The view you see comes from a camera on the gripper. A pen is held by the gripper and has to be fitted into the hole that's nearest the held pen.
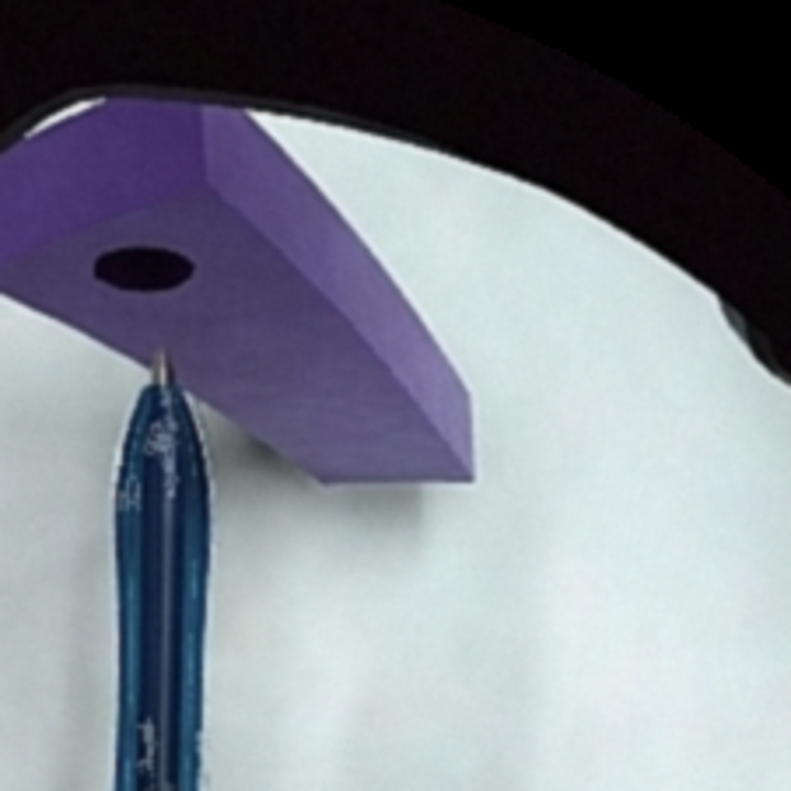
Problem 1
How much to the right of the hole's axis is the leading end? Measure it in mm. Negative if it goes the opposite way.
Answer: 1.6

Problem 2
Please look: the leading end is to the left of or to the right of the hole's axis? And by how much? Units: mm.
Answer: 1.6 mm right

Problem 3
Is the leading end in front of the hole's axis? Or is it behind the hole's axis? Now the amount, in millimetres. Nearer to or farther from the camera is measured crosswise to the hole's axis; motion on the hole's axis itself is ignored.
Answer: 4.5 mm in front
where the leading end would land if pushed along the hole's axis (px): x=159, y=250
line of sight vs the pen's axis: 63.3 deg
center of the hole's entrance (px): x=144, y=270
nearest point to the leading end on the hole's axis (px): x=145, y=363
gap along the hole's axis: 12.9 mm
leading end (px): x=161, y=345
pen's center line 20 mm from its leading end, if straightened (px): x=162, y=519
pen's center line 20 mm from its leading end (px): x=162, y=520
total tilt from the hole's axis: 1.3 deg
